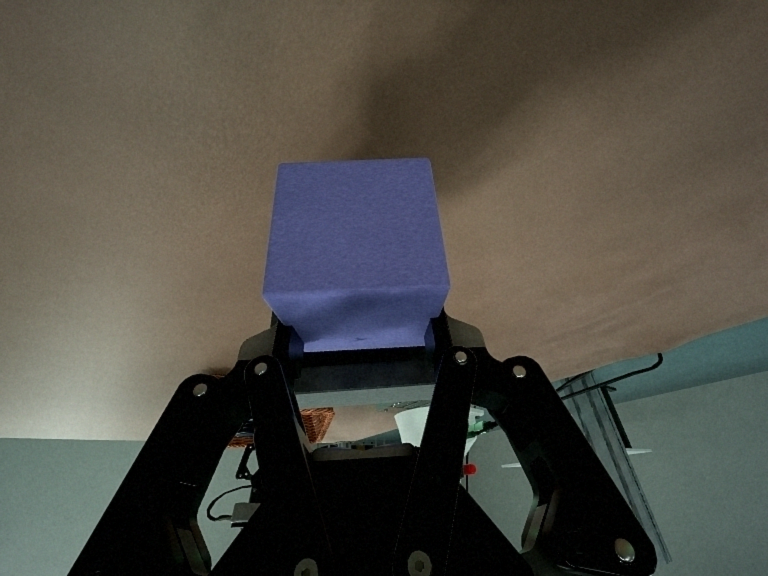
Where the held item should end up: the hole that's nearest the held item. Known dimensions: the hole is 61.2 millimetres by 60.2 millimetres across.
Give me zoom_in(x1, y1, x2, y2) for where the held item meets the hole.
zoom_in(260, 140, 570, 450)
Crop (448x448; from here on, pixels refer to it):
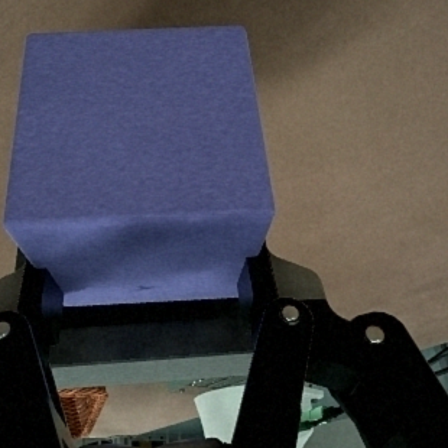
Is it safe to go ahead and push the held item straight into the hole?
No. Swing the held item's tail end 6° away from the camera, pivoting on its leading end. Shift the held item 8.7 mm left and 2.4 mm toward the camera. Then guide it straight in.
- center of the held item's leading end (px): [150, 223]
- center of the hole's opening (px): [130, 246]
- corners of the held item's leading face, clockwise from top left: [70, 158], [225, 151], [243, 298], [62, 307]
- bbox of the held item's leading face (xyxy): [62, 151, 243, 307]
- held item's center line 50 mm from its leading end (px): [141, 142]
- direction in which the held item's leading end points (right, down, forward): [0.00, 0.45, 0.89]
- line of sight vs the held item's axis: 26°
